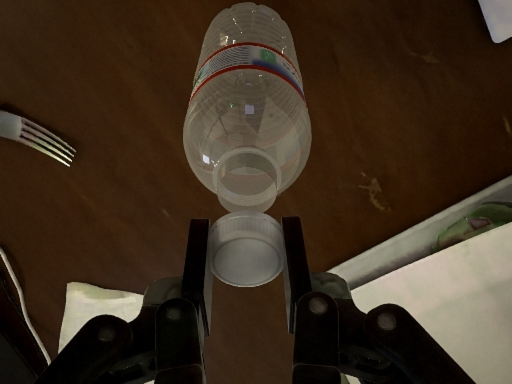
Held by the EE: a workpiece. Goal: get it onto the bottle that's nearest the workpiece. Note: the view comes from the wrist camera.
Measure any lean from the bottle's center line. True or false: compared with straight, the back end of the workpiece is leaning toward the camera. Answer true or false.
false
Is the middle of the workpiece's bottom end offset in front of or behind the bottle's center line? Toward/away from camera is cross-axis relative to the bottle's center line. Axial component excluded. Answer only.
behind
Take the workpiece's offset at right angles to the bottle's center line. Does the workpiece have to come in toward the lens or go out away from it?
in
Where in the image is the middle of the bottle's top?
(246, 192)
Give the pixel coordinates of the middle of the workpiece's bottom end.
(246, 239)
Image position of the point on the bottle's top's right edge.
(277, 193)
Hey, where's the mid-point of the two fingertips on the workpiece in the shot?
(246, 234)
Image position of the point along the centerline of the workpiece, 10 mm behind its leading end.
(246, 258)
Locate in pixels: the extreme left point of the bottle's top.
(216, 192)
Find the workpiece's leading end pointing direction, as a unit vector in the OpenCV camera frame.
[-0.02, -0.60, 0.80]
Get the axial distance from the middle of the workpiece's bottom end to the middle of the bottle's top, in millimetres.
24.9
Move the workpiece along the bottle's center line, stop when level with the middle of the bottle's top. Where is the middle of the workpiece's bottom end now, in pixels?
(246, 200)
